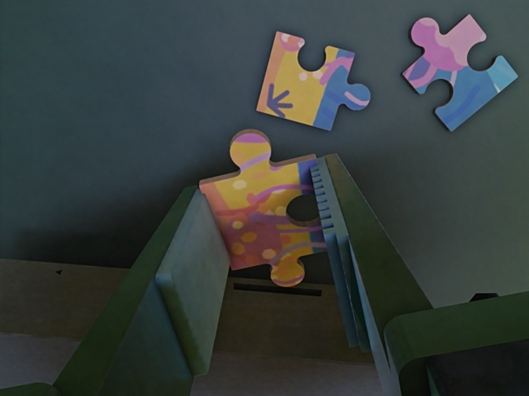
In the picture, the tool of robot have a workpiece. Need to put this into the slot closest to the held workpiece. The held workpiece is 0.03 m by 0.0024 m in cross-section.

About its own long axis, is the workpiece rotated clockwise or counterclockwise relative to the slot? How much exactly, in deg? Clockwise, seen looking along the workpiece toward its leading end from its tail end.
6 degrees counterclockwise
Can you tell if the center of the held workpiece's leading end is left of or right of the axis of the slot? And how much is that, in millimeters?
4.1 mm right
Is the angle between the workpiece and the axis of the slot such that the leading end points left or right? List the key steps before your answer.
Leading end at (290, 283)
50 mm back along its center line: (246, 136)
If it were straight, that would be at (307, 135)
The difference has a component of 61.1 px left
At about 4.26 px/mm, that's 61.1 / 4.26 = 14.3 mm
Its tail end leans asin(14.3 / 50) = 17° that way, so its leading end points right
Final answer: right
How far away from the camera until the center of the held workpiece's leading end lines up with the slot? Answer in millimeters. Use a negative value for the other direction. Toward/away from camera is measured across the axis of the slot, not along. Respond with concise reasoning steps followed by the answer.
Leading end at (290, 283), slot at (277, 289)
Gap along the axis ≈ 18.2 mm
Pushed straight in, it lands at (286, 322)
Its miss has a component of 31.9 px towards the camera
Scale that way ≈ 2.35 px/mm
Offset = 31.9 / 2.35 = 13.6 mm
Final answer: 13.6
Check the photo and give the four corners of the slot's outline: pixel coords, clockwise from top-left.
(233, 282), (321, 290), (322, 296), (232, 289)
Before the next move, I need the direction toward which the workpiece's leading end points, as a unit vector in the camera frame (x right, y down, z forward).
[0.24, 0.80, 0.55]
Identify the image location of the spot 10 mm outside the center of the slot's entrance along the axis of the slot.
(279, 269)
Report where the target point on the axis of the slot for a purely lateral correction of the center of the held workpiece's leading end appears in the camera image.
(280, 250)
